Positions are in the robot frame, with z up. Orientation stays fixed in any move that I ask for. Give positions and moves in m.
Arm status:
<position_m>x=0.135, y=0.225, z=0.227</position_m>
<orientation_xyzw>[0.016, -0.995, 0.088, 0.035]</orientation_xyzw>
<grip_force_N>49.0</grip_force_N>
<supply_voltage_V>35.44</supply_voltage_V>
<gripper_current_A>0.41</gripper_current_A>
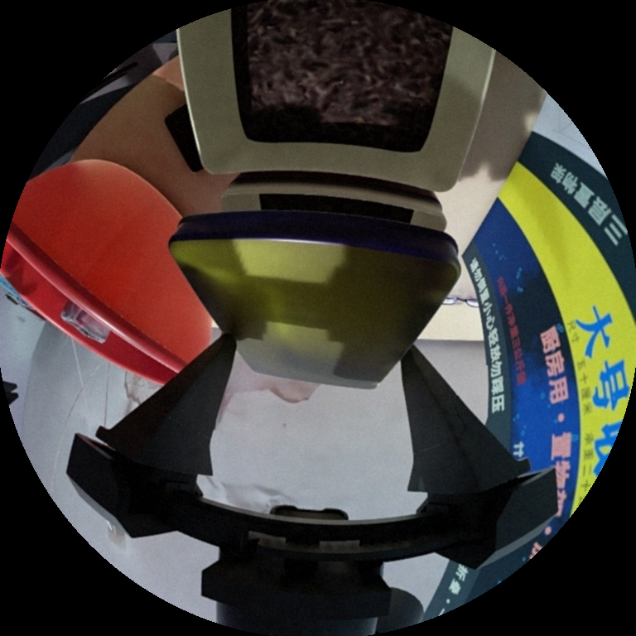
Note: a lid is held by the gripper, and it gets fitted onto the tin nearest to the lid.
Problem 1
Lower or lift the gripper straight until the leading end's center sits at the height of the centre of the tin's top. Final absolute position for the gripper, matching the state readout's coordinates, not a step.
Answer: x=0.135, y=0.225, z=0.206
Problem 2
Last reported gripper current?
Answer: 0.41 A
